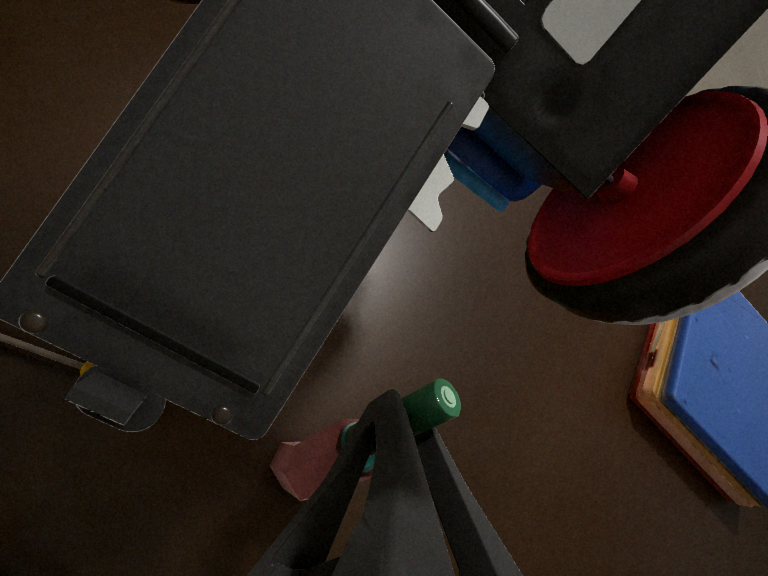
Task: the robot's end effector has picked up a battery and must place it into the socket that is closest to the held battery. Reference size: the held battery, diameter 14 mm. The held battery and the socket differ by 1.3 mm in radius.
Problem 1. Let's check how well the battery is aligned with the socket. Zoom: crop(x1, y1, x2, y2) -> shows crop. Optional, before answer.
crop(310, 370, 450, 510)
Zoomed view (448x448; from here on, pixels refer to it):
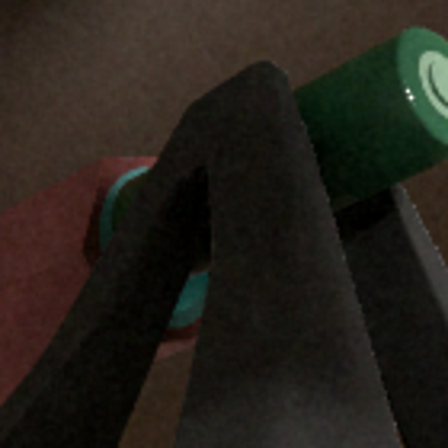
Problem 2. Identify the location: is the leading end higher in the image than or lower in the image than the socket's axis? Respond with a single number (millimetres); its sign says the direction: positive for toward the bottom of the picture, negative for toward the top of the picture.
-2
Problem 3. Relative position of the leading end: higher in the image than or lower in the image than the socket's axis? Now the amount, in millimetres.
2 mm higher
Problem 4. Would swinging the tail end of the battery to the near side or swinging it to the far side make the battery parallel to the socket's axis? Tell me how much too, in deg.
1° to the near side
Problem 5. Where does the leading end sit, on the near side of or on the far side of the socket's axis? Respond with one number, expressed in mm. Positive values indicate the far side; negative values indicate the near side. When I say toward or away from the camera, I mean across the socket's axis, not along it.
-3
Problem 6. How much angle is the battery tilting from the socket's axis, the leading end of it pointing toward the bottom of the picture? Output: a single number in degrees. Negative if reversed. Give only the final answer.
0
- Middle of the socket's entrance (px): (161, 245)
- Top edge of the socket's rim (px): (136, 183)
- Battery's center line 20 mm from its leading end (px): (257, 178)
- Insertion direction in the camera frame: [-0.67, 0.52, 0.53]
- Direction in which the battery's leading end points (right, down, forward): [-0.68, 0.53, 0.51]
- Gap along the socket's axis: 2 mm
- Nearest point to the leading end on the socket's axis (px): (171, 240)
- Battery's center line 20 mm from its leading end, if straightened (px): (256, 180)
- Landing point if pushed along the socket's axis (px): (141, 236)
